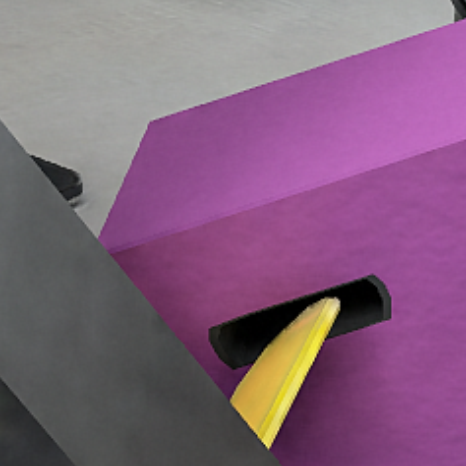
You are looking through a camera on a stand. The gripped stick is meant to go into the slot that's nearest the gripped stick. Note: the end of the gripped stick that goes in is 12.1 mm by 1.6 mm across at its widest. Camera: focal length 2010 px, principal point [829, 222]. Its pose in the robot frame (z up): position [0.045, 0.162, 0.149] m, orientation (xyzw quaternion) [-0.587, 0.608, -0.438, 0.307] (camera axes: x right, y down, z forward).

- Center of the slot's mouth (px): [301, 321]
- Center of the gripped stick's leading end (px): [306, 316]
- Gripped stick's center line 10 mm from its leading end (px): [270, 380]
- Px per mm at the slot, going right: 11.6
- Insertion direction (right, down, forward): [-0.12, -0.44, 0.89]
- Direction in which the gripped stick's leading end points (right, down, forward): [0.07, -0.50, 0.86]

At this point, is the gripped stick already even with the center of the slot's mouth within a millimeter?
Yes
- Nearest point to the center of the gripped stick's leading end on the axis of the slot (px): [301, 321]
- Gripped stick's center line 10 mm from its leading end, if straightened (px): [293, 374]
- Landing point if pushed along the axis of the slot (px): [305, 317]

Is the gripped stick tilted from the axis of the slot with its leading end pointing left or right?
Right

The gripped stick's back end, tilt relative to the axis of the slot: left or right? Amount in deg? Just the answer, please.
10° left

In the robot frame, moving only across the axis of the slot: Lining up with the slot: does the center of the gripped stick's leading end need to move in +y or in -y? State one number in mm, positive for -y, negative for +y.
0

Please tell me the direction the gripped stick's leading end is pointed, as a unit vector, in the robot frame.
[0.98, -0.18, 0.08]

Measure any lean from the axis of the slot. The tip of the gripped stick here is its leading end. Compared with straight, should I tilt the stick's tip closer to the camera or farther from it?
Farther from the camera.

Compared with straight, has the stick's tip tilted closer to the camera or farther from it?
Closer to the camera.

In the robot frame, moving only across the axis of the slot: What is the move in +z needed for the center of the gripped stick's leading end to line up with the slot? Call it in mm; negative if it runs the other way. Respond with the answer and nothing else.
0

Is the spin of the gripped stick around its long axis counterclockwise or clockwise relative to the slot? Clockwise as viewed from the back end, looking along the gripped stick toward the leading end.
Counterclockwise

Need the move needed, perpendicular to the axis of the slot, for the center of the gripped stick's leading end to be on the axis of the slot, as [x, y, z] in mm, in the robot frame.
[0.0, 0.4, -0.5]
